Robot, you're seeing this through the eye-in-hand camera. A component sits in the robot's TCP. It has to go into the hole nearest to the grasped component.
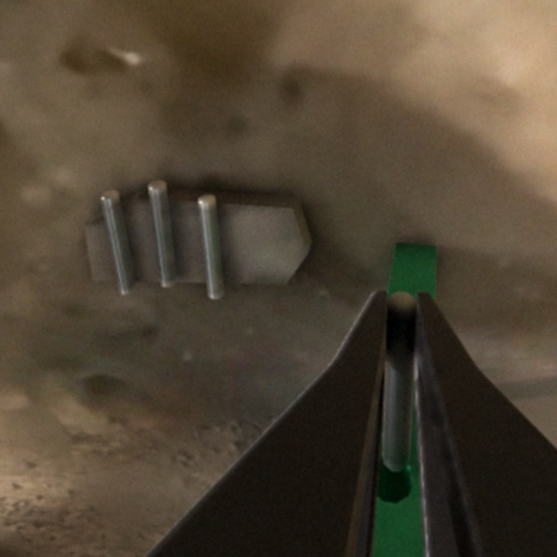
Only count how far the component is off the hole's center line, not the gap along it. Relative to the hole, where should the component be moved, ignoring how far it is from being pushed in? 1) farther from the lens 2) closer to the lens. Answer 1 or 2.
2
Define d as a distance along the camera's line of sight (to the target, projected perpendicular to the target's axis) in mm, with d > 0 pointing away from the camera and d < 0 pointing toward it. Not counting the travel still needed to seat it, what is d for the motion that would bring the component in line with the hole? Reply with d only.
-3.1
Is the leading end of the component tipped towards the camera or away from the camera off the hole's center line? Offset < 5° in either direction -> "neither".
neither
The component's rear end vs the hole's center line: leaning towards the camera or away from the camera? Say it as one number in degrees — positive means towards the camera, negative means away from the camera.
1
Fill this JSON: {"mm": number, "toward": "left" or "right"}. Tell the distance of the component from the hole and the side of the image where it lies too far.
{"mm": 0.9, "toward": "right"}
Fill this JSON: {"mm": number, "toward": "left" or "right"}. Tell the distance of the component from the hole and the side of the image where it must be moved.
{"mm": 0.9, "toward": "left"}
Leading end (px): x=395, y=460
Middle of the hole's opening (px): x=391, y=478
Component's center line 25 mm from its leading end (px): x=398, y=392
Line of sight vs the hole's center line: 33°
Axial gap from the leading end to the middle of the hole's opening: 2.3 mm
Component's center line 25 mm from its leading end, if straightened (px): x=399, y=390
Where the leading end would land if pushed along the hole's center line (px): x=395, y=466
